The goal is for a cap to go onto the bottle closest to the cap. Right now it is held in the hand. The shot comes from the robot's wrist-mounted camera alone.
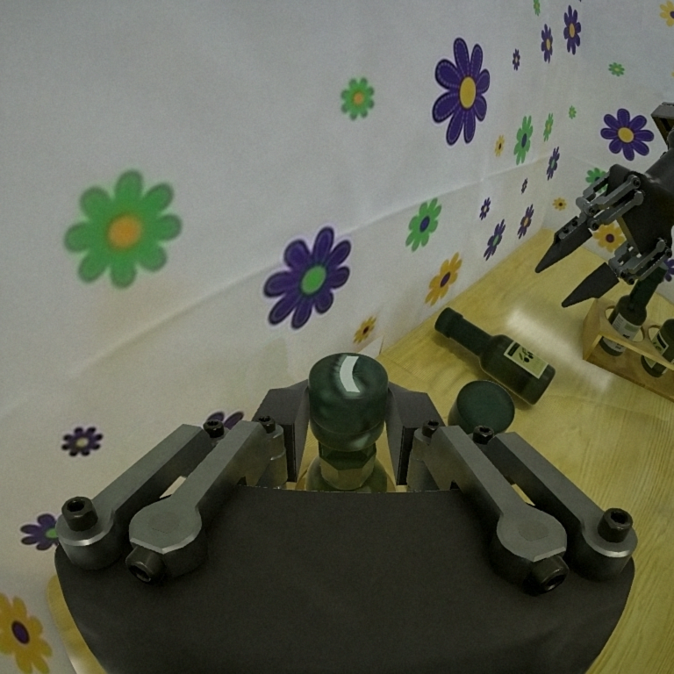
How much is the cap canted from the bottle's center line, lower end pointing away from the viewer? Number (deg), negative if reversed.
-15
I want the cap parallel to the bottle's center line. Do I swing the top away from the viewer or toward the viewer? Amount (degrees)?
15° toward
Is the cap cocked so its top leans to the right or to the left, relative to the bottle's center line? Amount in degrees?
1° right
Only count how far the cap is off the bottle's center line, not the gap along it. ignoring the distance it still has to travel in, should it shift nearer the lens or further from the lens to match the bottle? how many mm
nearer the lens, 6.3 mm
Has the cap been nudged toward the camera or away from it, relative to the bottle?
Away from it
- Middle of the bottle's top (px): [346, 443]
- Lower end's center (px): [346, 425]
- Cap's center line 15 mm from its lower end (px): [347, 399]
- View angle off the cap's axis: 44°
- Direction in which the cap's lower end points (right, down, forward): [-0.01, 0.86, 0.51]
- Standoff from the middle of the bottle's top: 4.4 mm
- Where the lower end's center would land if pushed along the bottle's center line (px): [346, 430]
